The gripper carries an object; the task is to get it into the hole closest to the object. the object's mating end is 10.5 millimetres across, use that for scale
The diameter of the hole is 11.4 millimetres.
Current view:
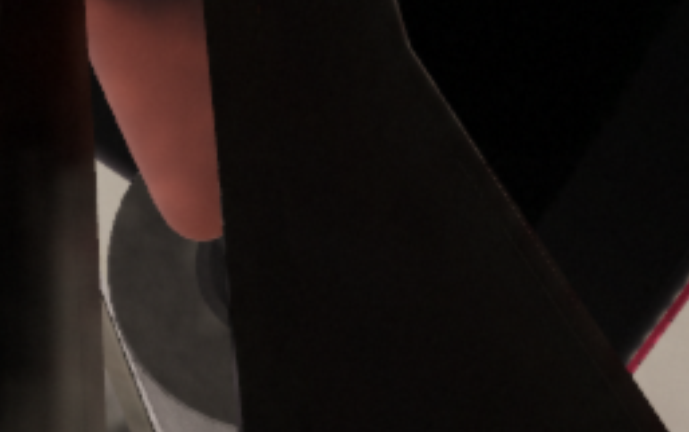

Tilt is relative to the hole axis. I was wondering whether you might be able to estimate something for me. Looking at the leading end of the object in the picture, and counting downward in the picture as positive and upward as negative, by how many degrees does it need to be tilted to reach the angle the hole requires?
-5°
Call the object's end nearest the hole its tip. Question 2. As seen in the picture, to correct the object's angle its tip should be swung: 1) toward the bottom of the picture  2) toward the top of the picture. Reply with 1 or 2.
2
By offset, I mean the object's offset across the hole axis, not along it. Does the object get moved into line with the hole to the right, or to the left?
right
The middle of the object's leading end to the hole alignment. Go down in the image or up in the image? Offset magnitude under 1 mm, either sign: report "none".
Up
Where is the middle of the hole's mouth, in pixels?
[274, 263]
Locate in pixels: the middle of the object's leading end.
[203, 205]
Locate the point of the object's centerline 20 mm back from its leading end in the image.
[185, 110]
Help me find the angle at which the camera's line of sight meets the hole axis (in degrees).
12
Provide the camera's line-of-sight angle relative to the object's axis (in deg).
19
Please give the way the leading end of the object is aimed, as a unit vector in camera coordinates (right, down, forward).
[0.06, 0.42, 0.90]
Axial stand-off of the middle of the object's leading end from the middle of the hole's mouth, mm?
Hard to tell from nearly end-on: probably 13 to 34 mm. A side view would settle it.
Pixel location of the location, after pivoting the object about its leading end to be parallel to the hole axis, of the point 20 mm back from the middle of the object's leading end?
[191, 136]
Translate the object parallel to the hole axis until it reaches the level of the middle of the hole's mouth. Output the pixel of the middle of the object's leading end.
[216, 279]
